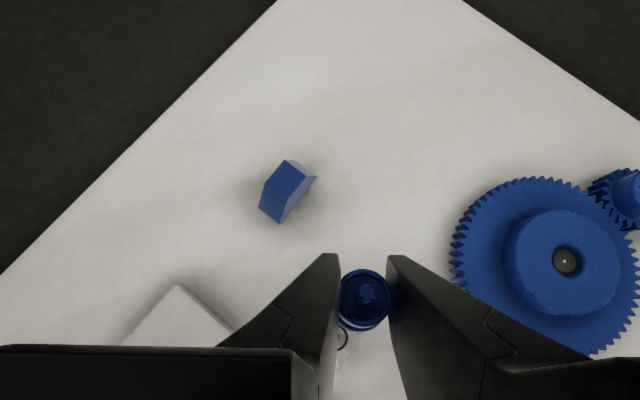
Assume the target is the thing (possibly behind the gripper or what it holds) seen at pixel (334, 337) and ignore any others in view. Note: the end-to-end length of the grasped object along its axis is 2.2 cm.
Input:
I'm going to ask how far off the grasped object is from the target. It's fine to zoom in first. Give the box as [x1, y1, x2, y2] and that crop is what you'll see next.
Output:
[260, 240, 420, 400]
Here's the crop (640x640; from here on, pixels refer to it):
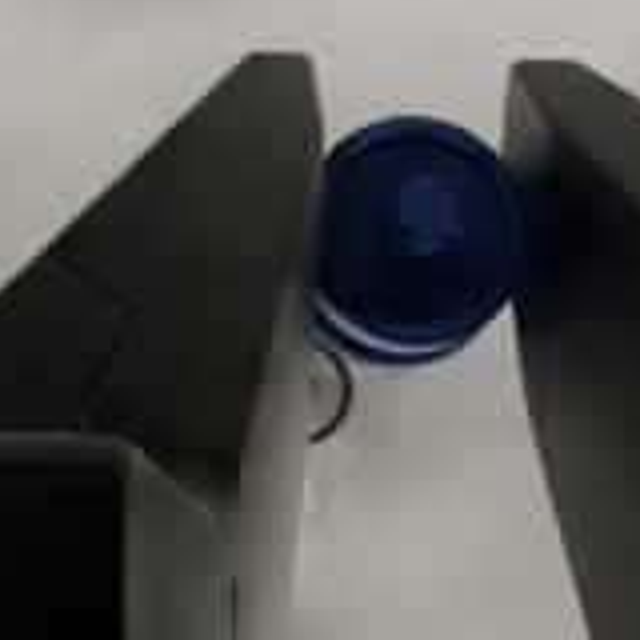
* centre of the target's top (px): (297, 389)
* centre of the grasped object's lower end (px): (391, 258)
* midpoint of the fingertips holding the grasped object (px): (393, 137)
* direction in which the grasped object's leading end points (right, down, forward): [-0.02, 0.34, 0.94]
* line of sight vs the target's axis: 5°
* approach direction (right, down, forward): [-0.03, 0.25, 0.97]
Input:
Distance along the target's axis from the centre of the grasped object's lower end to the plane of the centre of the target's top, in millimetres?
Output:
Can't tell exactly from nearly end-on: about 8 to 23 mm. A side view would help.
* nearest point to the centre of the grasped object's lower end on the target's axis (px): (316, 408)
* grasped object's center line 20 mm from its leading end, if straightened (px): (432, 253)
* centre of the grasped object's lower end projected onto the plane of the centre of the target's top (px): (361, 262)
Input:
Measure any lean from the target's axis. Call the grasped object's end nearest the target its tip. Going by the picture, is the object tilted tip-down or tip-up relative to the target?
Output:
tip-down
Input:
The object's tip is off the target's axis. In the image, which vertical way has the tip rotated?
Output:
Down
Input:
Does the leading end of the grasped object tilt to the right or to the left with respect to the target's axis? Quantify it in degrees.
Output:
right, 1°
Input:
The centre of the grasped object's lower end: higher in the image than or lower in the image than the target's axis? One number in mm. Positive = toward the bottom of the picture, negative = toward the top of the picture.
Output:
-9.4
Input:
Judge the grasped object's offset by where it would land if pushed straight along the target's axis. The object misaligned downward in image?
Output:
No
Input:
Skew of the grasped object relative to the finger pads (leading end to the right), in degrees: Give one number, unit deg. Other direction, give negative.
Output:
0
